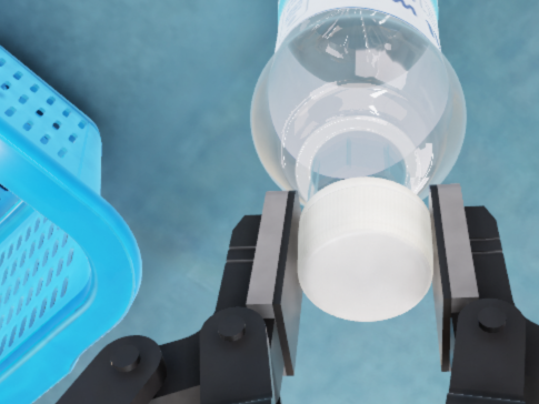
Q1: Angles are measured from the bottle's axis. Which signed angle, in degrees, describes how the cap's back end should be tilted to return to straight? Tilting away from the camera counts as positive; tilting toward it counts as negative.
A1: -7°
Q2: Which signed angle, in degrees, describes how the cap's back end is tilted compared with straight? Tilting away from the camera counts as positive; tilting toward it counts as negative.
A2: +7°
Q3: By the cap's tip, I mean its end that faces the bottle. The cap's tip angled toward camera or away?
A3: toward
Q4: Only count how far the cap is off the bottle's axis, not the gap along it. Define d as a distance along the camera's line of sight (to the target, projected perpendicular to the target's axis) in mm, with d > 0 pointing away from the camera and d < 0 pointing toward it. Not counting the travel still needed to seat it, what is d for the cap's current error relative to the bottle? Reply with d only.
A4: 2.6
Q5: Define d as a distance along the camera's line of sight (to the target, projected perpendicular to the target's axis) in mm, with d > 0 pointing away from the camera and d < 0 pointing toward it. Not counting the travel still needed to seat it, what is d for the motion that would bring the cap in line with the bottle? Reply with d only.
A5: -2.6
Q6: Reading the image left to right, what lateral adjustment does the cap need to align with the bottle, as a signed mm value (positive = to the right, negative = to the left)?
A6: -1.5 mm
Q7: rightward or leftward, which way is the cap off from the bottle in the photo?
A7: rightward
